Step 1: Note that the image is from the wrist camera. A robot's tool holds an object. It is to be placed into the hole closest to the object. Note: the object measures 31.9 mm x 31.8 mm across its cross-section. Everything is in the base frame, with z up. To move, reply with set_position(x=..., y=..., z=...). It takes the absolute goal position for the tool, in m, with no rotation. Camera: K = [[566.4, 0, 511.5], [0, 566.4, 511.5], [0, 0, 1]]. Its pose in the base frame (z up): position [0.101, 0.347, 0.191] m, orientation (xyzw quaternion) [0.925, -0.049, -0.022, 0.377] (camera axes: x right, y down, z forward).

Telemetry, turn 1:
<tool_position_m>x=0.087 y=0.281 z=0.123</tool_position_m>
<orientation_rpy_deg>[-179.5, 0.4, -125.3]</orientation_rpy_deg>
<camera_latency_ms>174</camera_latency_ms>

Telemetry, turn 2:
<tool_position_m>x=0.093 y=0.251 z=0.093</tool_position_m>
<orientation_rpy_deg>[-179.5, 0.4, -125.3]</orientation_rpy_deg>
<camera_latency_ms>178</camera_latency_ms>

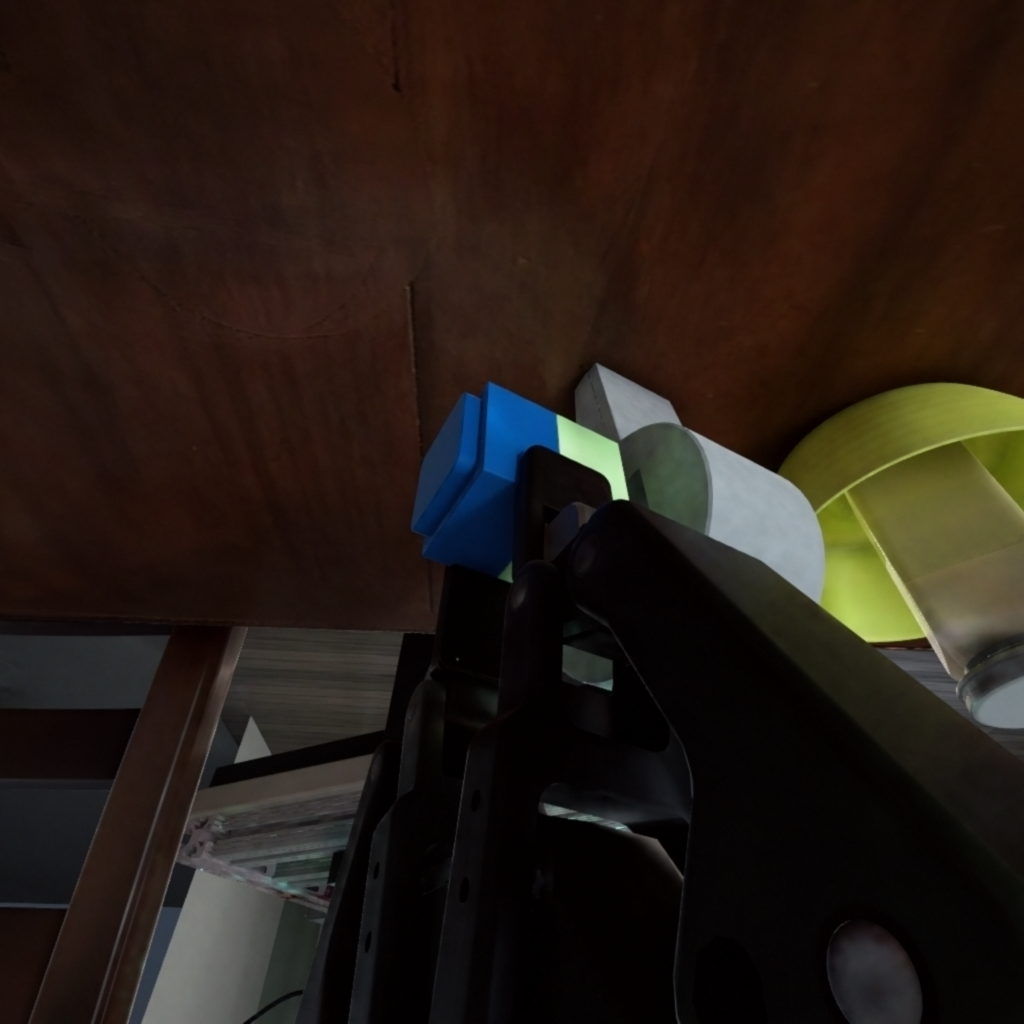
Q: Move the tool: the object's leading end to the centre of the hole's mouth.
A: set_position(x=0.099, y=0.241, z=0.093)

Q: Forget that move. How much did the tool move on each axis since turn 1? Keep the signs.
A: x=0.006 y=-0.030 z=-0.030
